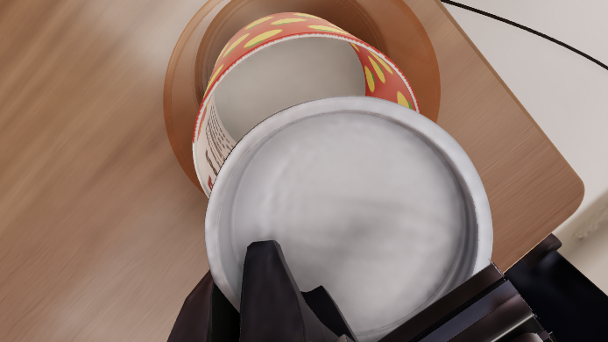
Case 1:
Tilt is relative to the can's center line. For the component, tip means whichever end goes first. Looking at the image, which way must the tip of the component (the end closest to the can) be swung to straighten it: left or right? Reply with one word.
left
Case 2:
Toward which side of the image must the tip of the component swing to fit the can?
Left
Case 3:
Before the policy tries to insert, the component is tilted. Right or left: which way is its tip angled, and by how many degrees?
Right, 5.9 degrees
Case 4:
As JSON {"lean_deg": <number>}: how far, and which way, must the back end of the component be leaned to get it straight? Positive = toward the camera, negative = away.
{"lean_deg": -18.5}
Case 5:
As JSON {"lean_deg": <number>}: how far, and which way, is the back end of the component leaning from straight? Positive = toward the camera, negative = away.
{"lean_deg": 18.5}
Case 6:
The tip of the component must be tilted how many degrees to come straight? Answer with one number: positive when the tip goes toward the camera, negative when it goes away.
+18.5°
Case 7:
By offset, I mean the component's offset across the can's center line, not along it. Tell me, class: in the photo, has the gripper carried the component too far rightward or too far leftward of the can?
It has carried it too far rightward.
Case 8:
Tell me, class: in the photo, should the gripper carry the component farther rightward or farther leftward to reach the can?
It should carry it farther leftward.
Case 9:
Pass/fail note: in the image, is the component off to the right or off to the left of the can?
Off to the right
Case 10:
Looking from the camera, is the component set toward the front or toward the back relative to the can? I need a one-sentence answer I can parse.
It is set toward the back.
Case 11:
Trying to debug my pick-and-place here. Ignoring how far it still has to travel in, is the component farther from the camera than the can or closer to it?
Farther
